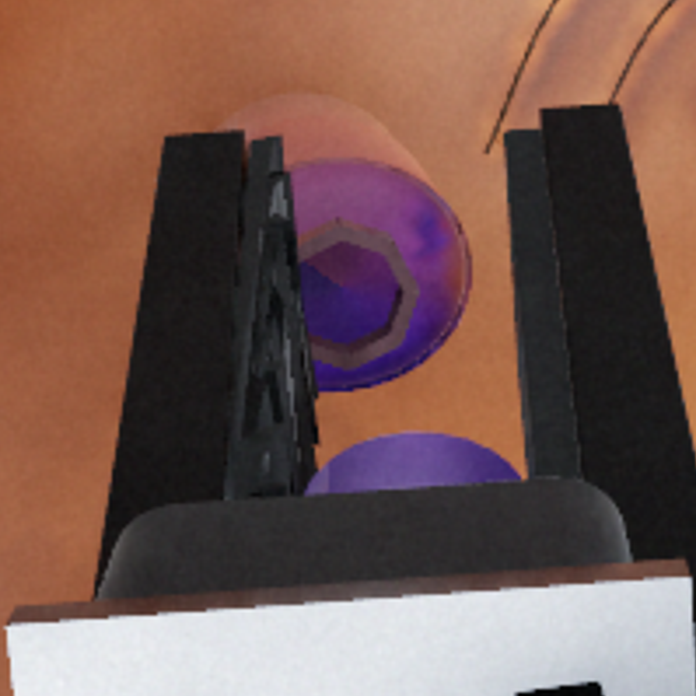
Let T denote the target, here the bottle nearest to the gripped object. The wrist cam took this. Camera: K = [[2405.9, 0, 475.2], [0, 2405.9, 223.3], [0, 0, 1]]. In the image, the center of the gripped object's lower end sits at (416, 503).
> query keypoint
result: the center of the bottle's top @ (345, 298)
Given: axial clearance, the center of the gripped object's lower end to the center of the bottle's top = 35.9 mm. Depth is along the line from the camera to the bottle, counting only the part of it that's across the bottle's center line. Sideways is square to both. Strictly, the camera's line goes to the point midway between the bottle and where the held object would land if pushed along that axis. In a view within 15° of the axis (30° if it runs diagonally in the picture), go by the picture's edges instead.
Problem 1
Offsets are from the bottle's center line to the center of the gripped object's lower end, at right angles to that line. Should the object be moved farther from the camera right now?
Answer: No
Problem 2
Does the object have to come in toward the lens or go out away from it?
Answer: in
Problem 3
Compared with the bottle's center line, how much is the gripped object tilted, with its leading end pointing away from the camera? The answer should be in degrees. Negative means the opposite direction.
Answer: -22
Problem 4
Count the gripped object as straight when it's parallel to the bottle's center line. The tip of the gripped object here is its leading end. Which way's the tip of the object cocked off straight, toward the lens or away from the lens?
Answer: Toward
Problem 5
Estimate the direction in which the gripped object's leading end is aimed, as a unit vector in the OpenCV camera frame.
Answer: [-0.04, -0.59, 0.80]
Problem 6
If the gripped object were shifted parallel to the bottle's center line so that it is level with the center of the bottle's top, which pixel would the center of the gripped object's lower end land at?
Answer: (368, 381)
